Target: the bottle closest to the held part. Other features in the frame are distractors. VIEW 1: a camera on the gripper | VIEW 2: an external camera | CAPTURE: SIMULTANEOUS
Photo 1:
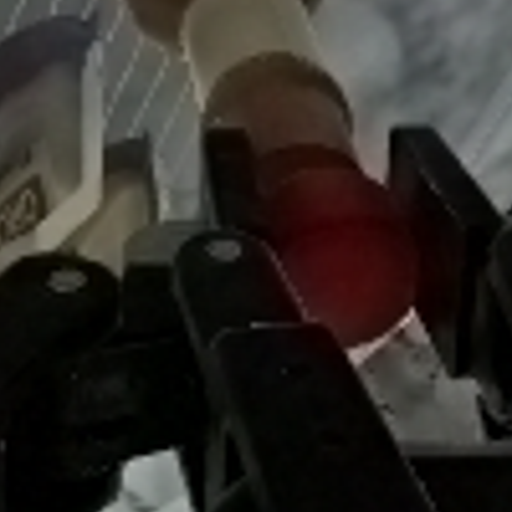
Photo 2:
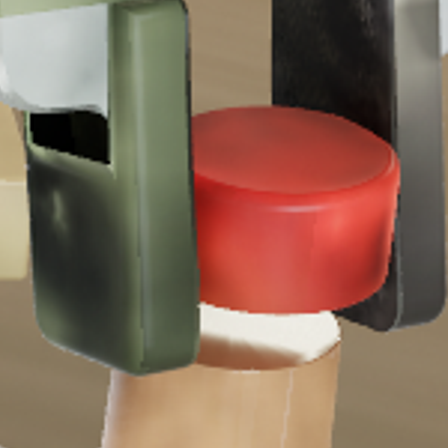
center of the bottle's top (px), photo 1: [298, 202]
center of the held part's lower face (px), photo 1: [322, 234]
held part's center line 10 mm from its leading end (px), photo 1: [333, 278]
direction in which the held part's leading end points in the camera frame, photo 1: [-0.02, -0.45, 0.89]
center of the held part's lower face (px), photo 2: [265, 263]
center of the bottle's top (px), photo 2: [230, 320]
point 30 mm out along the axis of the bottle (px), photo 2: [260, 41]
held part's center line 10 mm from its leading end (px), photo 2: [271, 170]
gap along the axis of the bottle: 6.4 mm
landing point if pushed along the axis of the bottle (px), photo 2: [259, 322]
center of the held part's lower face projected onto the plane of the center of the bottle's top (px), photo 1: [314, 207]
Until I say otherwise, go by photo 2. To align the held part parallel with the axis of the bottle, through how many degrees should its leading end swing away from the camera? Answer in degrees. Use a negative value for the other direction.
0
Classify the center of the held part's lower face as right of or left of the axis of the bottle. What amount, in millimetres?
2.9 mm right
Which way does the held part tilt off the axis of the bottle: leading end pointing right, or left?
right
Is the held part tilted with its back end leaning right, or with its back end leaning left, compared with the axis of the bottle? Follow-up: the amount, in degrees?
3 degrees left
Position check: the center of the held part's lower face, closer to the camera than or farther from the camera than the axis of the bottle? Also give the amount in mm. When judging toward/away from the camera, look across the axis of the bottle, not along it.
0.5 mm farther
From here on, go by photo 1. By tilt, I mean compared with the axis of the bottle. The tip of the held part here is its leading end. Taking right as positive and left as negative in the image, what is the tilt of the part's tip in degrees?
2°
